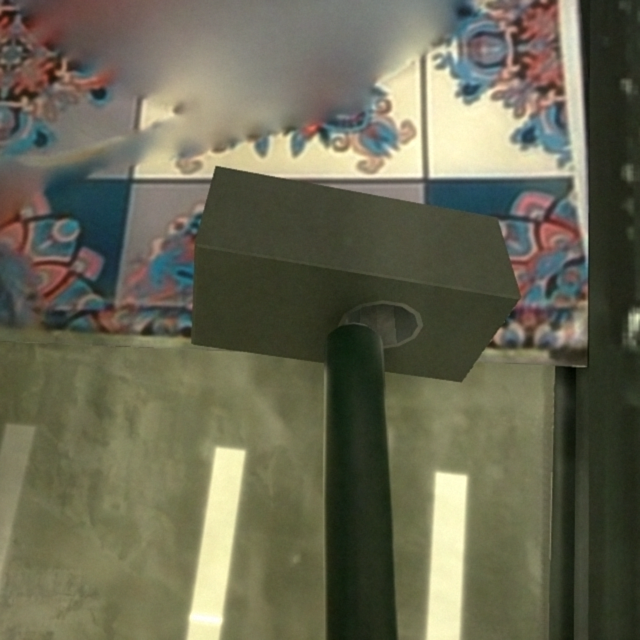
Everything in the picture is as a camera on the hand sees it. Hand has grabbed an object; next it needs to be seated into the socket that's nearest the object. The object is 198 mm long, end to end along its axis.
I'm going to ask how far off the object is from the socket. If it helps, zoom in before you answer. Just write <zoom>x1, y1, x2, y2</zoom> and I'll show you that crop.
<zoom>190, 290, 480, 580</zoom>
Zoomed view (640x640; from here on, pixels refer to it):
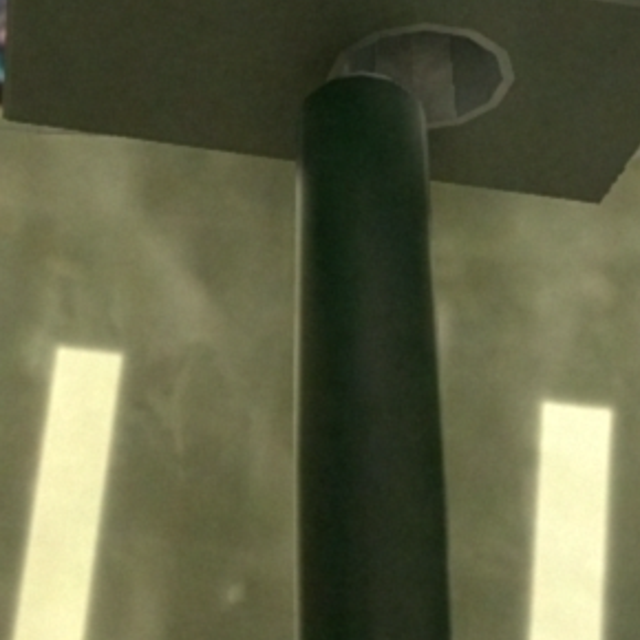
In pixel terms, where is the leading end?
(360,95)
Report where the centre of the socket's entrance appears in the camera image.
(420,79)
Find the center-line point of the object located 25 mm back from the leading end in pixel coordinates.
(364,277)
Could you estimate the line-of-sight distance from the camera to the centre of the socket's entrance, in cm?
13.1 cm
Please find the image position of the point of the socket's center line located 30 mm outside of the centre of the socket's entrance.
(436,327)
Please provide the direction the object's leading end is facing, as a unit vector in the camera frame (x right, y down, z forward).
[0.03, -0.65, 0.76]
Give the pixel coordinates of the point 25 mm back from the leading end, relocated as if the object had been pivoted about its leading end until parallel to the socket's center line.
(364,299)
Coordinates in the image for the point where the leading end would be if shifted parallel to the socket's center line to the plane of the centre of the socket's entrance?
(360,82)
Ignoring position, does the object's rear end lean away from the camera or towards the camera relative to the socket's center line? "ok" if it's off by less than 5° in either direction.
Towards
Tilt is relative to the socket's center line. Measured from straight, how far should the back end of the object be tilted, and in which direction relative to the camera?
8°, away from the camera
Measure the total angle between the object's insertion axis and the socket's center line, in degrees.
8°
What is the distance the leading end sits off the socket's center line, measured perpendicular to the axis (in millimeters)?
7 mm
